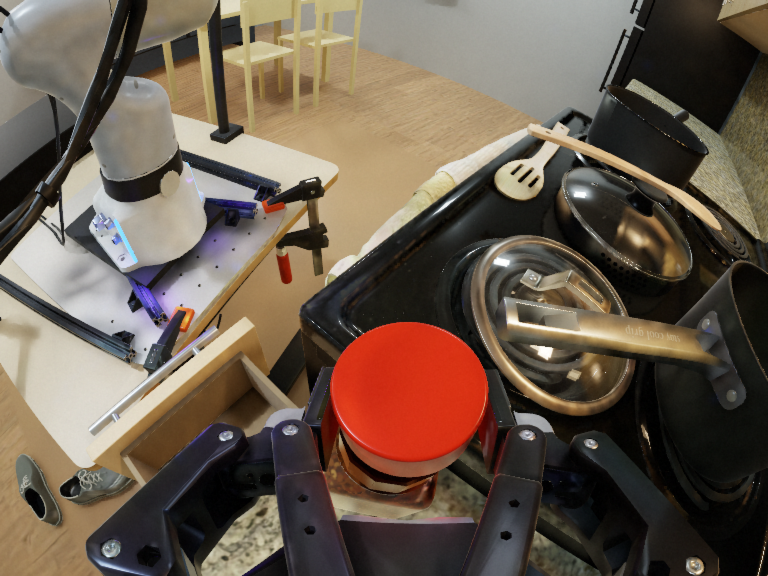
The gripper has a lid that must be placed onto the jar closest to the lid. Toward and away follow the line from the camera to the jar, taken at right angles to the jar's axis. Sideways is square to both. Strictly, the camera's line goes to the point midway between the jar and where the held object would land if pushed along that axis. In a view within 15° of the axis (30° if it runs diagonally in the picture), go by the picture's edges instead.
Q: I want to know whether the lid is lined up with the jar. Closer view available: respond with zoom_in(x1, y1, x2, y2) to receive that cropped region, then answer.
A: zoom_in(270, 310, 530, 570)
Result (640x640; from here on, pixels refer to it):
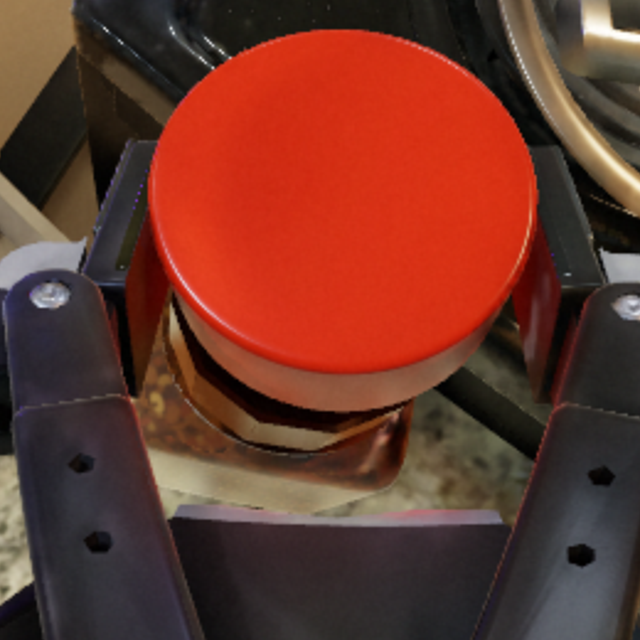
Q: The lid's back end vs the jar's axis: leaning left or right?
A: Left
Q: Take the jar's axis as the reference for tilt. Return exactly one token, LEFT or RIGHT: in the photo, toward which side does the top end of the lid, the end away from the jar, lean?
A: LEFT
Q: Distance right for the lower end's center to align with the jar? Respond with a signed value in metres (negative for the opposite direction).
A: 0.000
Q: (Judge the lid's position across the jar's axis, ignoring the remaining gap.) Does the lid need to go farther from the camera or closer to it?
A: Closer to the camera, by 5 mm.
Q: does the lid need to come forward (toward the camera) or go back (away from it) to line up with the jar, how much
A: forward, 5 mm
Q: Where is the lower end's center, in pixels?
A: (339, 255)
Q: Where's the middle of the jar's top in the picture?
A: (317, 292)
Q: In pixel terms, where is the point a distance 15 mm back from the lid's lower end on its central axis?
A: (341, 221)
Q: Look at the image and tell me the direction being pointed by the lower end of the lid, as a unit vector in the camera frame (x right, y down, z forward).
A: [0.04, 0.63, 0.77]
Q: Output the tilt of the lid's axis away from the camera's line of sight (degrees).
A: 20
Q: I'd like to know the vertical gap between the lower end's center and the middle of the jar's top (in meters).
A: 0.006
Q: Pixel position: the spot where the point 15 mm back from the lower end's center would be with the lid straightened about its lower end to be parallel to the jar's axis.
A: (357, 223)
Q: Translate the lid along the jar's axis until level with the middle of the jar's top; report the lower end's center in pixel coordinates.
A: (333, 267)
